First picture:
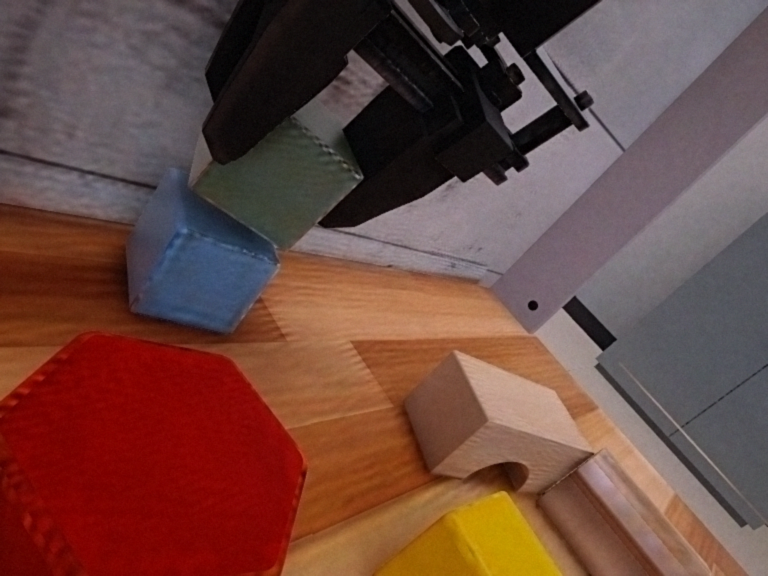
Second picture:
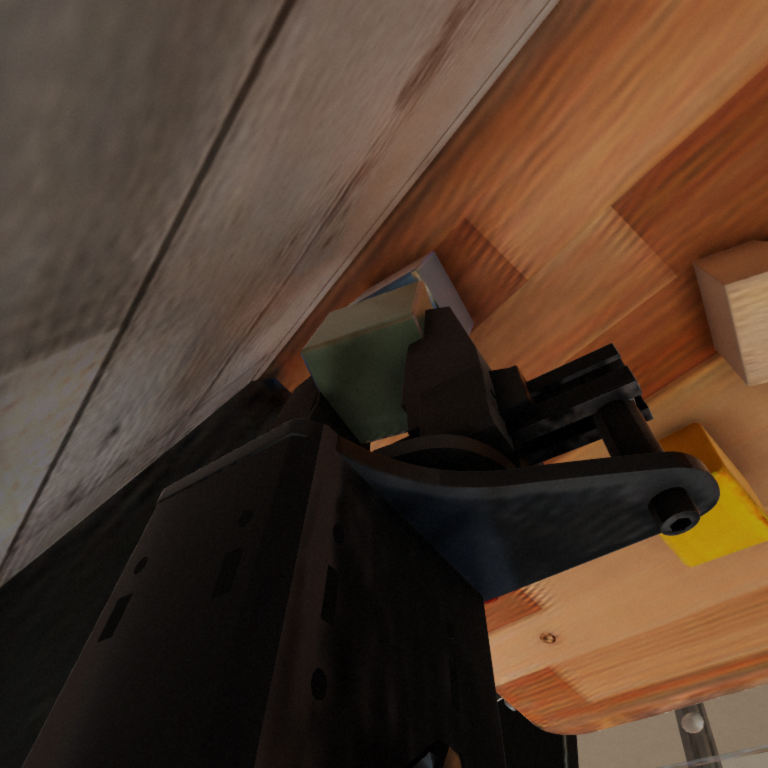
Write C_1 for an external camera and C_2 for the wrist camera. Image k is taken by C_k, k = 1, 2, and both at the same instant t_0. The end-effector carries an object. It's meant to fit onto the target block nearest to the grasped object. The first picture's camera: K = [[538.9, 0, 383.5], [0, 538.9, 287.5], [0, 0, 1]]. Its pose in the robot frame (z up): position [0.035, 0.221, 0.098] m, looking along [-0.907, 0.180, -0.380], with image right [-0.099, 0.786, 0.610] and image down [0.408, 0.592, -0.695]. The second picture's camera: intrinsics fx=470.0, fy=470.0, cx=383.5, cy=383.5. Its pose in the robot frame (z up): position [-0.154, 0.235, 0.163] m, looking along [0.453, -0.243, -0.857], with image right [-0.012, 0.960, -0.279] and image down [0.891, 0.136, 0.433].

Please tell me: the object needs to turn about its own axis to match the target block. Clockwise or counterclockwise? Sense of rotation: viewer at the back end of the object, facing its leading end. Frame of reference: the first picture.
Counterclockwise

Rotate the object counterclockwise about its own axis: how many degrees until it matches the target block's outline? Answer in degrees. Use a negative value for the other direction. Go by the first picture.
11.0

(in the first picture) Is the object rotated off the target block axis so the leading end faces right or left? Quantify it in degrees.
Left, 8.3 degrees

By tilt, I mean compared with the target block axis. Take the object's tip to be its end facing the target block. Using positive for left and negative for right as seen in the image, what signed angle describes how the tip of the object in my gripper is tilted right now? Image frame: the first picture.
8.3°

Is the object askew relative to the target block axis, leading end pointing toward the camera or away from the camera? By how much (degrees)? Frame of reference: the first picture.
Away, 1.4 degrees

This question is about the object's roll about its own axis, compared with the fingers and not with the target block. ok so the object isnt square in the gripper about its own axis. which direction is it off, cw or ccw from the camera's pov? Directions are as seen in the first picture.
cw

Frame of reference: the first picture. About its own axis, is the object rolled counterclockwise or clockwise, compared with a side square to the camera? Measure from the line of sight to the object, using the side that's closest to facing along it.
Counterclockwise
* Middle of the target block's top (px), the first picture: (226, 214)
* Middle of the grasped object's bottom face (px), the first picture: (241, 193)
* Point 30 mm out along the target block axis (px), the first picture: (286, 125)
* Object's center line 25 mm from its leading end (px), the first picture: (303, 127)
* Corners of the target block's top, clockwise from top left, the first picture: (169, 164), (262, 204), (284, 265), (180, 228)
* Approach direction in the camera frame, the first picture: [-0.61, 0.70, 0.38]
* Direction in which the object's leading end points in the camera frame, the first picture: [-0.72, 0.60, 0.35]
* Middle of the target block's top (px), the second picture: (399, 333)
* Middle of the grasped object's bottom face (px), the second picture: (392, 341)
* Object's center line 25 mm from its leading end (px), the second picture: (380, 378)
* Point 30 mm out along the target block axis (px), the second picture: (369, 373)
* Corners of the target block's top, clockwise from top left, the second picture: (336, 313), (415, 268), (463, 353), (385, 390)
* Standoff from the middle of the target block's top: 7.6 mm
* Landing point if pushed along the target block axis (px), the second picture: (399, 332)
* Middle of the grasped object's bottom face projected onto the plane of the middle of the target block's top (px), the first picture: (227, 214)

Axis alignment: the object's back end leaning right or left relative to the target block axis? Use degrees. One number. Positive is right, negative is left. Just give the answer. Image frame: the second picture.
8.5

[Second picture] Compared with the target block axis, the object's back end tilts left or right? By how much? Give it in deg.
Right, 8.5 degrees
